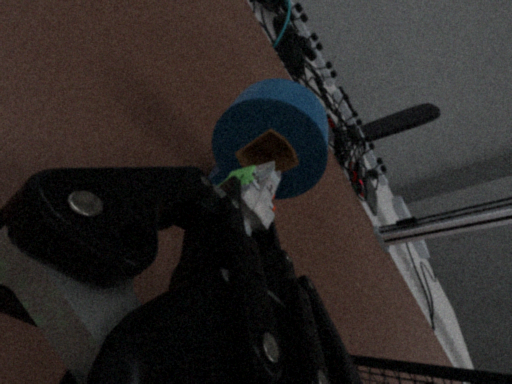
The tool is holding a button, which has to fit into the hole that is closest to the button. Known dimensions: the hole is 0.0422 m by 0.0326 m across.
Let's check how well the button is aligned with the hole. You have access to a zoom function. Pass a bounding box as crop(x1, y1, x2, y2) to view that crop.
crop(200, 110, 320, 230)
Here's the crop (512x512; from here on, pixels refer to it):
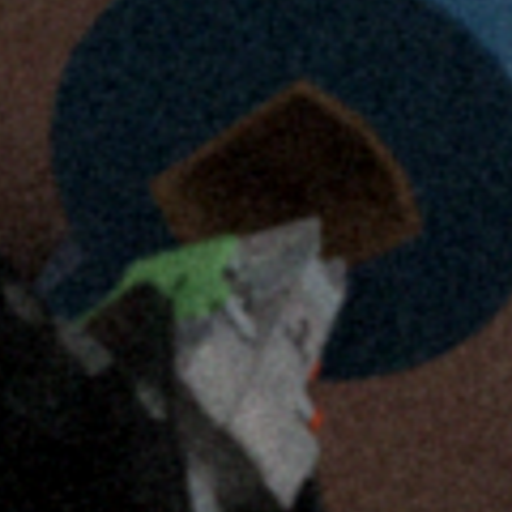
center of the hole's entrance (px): (282, 206)

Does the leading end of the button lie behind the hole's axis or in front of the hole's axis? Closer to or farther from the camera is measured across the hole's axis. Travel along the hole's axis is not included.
behind

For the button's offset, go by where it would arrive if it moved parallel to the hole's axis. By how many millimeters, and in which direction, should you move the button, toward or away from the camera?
6 mm toward the camera

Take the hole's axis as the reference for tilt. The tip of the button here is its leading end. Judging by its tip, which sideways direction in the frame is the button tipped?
Right

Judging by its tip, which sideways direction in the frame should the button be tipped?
Left
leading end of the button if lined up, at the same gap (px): (272, 233)
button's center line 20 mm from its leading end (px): (217, 332)

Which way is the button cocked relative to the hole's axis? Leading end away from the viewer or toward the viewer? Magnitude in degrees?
toward, 6 degrees

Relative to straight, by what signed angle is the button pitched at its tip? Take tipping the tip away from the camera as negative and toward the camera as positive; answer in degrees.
+6°
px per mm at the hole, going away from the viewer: 4.4

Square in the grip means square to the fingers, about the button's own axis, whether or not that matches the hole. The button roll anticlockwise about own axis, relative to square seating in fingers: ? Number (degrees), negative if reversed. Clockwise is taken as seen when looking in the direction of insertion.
-7

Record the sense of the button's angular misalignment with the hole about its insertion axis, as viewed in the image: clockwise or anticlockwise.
clockwise

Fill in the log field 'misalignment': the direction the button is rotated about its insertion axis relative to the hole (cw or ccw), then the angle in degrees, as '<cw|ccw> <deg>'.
cw 9
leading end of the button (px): (258, 257)

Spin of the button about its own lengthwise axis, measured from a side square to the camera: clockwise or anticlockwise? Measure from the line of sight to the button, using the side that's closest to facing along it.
clockwise
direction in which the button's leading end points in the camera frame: [0.36, -0.70, 0.61]
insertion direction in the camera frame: [0.25, -0.67, 0.69]
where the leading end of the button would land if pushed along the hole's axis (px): (268, 230)
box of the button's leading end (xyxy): [176, 214, 347, 294]
